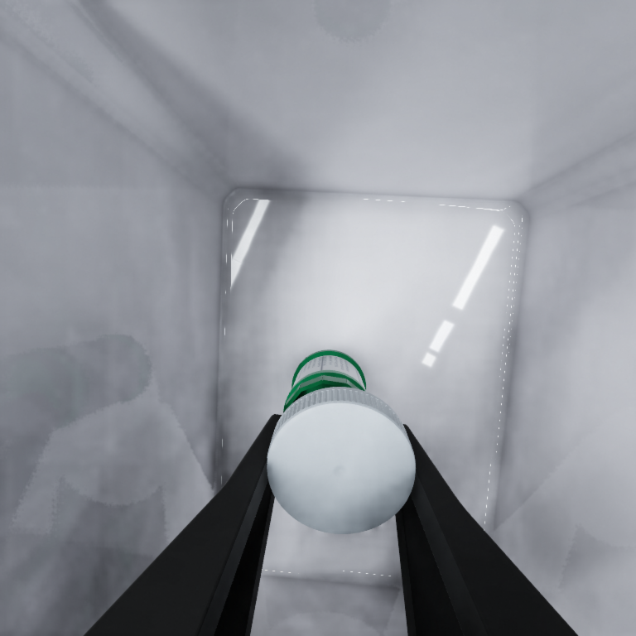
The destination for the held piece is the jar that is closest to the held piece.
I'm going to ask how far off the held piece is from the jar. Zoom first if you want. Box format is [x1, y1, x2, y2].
[190, 300, 450, 560]
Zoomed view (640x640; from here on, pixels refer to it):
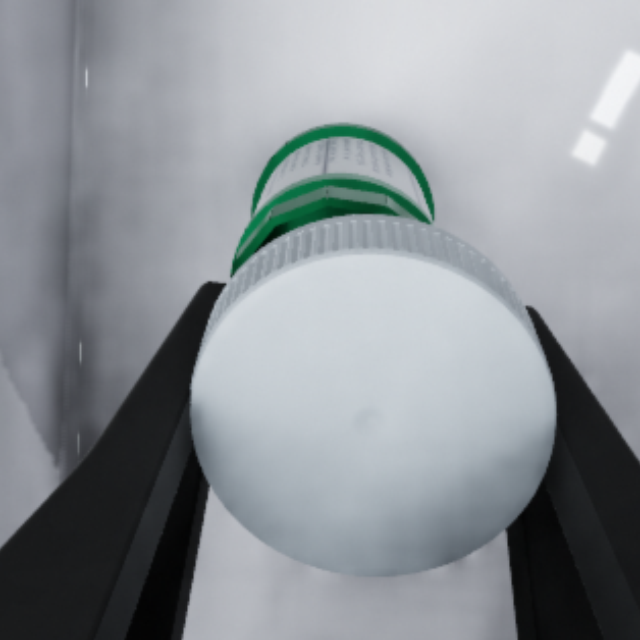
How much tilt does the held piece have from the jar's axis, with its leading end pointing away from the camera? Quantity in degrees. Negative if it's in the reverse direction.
-6
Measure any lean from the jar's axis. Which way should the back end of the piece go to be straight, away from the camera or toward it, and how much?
Toward the camera, 6 degrees.
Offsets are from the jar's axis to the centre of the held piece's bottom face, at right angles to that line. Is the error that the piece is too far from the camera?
No
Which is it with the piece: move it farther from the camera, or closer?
Move it farther from the camera, 2.0 mm.
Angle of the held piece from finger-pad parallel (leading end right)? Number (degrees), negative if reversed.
0
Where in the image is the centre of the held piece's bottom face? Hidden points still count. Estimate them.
[368, 372]
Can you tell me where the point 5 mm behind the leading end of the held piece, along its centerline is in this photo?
[369, 399]
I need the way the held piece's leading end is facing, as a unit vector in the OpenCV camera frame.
[0.05, -0.19, 0.98]
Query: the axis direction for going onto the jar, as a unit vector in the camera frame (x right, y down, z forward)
[0.04, -0.08, 1.00]
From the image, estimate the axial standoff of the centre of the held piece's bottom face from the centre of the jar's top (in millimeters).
21.4
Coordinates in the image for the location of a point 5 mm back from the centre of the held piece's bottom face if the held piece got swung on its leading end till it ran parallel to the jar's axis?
[370, 394]
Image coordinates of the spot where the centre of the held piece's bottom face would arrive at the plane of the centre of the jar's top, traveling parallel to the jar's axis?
[364, 298]
